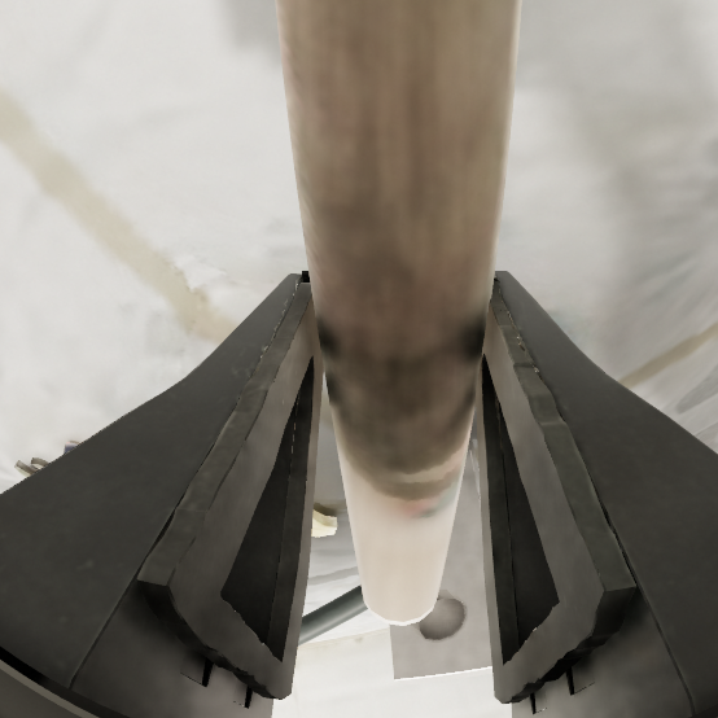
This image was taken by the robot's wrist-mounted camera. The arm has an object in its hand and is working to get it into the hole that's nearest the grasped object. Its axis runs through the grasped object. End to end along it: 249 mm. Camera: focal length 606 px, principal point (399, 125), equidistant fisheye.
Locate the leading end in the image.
(400, 592)
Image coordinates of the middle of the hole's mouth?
(436, 614)
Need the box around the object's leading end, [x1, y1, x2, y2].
[363, 560, 437, 626]
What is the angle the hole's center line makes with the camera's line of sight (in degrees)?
15 degrees
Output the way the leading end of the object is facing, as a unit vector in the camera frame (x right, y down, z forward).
[0.03, 0.86, 0.50]
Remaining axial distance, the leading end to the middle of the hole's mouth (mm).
82.5 mm
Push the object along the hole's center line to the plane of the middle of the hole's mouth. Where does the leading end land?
(443, 627)
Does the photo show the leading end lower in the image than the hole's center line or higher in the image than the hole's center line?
lower
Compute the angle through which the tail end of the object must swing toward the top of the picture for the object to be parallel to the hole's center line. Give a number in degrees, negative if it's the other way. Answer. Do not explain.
-2
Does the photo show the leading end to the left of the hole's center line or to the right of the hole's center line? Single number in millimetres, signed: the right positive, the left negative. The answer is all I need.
3.3
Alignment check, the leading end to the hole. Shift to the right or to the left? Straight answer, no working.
left
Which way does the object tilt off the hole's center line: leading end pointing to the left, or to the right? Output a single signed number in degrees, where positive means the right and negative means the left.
-12
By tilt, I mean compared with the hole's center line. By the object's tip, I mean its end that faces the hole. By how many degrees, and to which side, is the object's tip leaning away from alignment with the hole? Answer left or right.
12 degrees, left
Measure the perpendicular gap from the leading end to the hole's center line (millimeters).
7.8 mm
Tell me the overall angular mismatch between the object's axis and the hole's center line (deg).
13 degrees
